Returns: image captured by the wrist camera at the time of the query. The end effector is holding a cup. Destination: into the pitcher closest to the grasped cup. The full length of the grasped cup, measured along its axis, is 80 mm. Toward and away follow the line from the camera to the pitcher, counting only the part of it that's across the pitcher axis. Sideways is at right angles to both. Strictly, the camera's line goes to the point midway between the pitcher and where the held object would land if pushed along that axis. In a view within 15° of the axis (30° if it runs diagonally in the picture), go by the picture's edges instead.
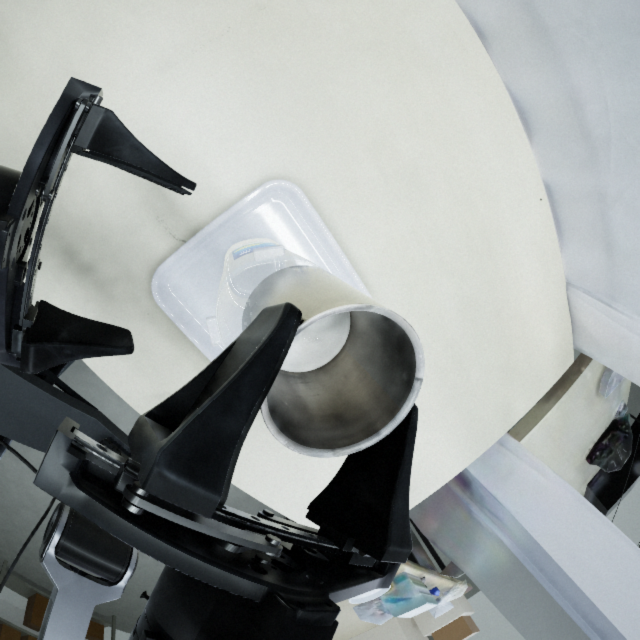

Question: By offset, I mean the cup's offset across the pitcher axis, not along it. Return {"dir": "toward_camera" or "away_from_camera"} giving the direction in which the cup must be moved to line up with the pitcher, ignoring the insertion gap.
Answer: {"dir": "toward_camera"}
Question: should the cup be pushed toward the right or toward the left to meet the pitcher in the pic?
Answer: toward the left
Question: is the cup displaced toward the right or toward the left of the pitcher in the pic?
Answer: toward the right
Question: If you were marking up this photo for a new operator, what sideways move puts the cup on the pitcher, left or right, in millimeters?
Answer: Left, 9.1 mm
